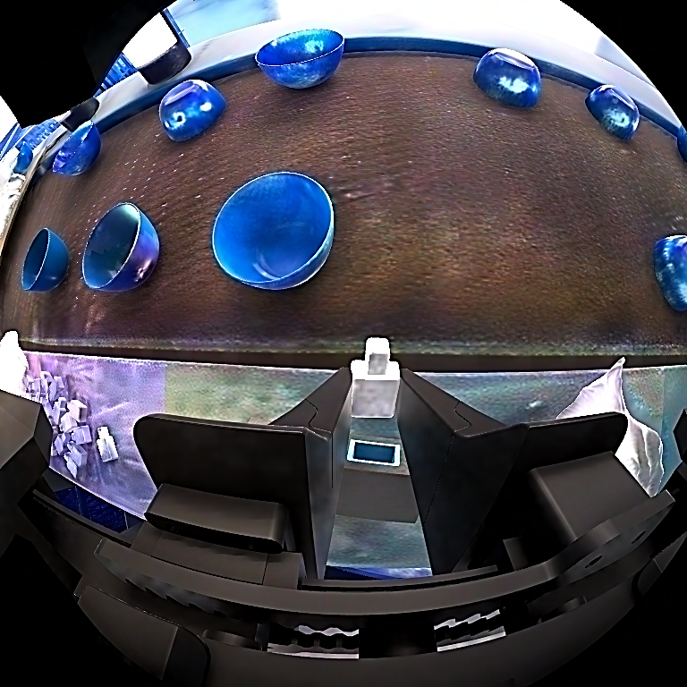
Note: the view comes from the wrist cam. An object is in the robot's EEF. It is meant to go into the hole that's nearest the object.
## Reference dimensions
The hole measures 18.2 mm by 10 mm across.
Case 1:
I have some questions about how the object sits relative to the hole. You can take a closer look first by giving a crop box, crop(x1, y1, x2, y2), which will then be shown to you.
crop(270, 310, 450, 490)
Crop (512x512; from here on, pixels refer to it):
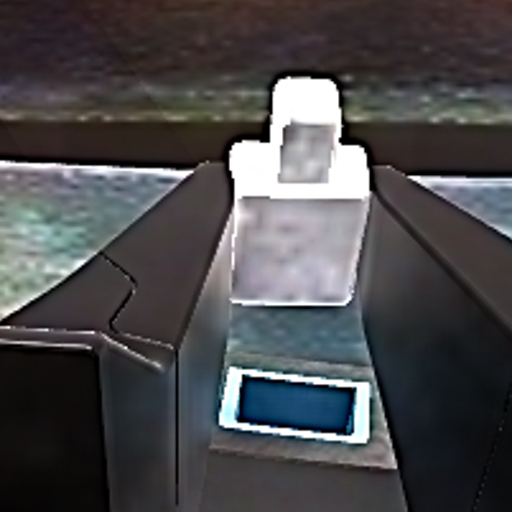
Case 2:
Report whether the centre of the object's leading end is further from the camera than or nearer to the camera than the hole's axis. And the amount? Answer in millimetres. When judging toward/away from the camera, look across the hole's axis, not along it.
further, 3.1 mm
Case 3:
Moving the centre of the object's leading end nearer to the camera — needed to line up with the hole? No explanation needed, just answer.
yes
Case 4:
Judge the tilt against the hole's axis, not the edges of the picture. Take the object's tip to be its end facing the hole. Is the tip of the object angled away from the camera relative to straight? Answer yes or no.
yes
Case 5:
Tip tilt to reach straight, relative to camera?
9° toward the camera.
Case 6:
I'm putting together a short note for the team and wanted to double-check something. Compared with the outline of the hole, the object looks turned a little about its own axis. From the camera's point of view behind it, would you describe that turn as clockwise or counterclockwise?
Counterclockwise
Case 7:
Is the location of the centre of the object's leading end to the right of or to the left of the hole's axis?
left
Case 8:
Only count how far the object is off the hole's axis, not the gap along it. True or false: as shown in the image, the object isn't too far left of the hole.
False
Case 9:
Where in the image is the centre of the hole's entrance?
(296, 405)
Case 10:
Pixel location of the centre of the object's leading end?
(287, 281)
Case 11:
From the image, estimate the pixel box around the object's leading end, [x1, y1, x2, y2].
[225, 256, 350, 308]
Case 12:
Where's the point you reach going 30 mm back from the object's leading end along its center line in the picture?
(307, 114)
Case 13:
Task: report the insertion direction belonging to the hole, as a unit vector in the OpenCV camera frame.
[-0.03, 0.88, 0.48]
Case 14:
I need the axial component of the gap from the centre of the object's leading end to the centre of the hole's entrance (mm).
22.2 mm
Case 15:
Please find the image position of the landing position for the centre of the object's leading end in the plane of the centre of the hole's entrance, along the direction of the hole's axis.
(274, 387)
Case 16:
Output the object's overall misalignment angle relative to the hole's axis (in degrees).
9°
